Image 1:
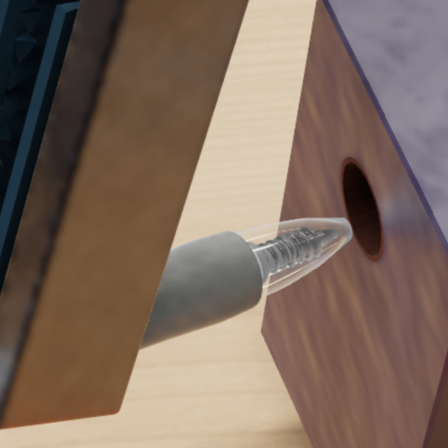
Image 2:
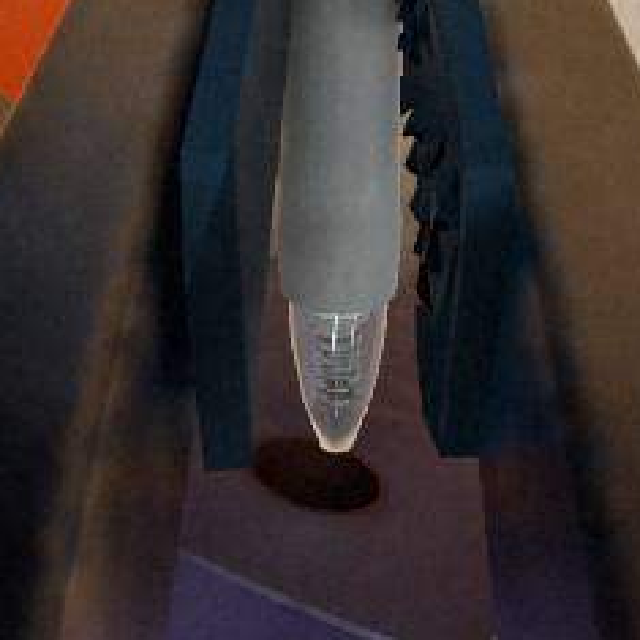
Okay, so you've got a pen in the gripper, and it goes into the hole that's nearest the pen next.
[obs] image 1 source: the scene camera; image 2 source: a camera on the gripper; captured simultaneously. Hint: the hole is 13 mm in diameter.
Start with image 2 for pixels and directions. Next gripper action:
Swing the pen's rear end 13 deg right and 8 deg away from the camera, pivoting on its leading end. Move the pen 1.1 mm left and 4.1 mm towards the camera. Then push it straight in.
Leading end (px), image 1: (345, 228)
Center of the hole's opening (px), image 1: (361, 209)
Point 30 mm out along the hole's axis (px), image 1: (151, 267)
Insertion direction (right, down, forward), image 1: [0.91, -0.26, 0.32]
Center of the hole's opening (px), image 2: (315, 473)
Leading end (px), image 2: (336, 443)
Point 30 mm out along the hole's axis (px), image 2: (399, 190)
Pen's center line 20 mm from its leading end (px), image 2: (337, 265)
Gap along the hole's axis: 1.8 mm
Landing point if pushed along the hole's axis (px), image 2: (331, 458)
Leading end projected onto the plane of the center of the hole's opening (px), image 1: (357, 225)
